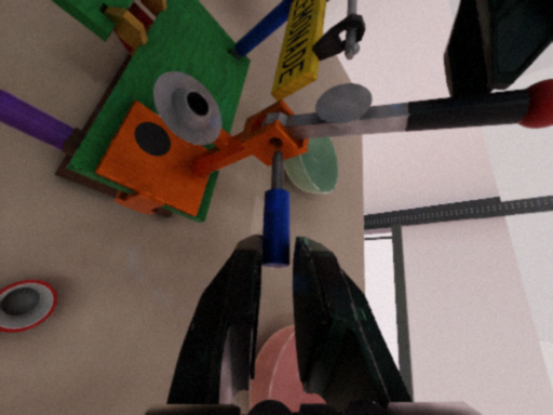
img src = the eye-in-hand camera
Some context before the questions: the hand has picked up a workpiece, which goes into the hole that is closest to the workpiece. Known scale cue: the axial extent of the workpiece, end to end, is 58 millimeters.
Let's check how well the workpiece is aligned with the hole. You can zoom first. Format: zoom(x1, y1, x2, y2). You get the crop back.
zoom(230, 110, 340, 220)
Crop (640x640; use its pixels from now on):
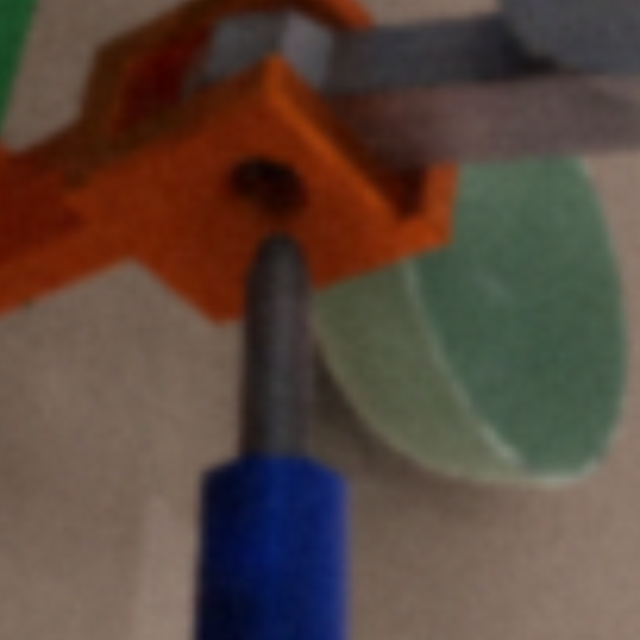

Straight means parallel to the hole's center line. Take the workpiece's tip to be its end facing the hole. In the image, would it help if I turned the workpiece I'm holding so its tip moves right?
Yes

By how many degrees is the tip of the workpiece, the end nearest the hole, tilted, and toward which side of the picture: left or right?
8° to the left

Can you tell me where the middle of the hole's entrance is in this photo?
(264, 189)

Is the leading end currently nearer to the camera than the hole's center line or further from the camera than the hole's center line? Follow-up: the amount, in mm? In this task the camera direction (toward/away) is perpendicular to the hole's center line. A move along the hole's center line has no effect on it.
Further, 4.0 mm

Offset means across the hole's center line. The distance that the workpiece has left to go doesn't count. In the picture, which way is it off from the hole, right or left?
right

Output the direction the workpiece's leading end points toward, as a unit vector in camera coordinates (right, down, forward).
[0.02, -0.92, 0.38]

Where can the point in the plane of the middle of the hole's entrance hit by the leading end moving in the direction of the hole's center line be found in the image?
(283, 222)

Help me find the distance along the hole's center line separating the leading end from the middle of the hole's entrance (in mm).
2.3 mm

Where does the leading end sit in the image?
(279, 243)

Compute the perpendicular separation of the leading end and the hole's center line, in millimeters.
4.6 mm
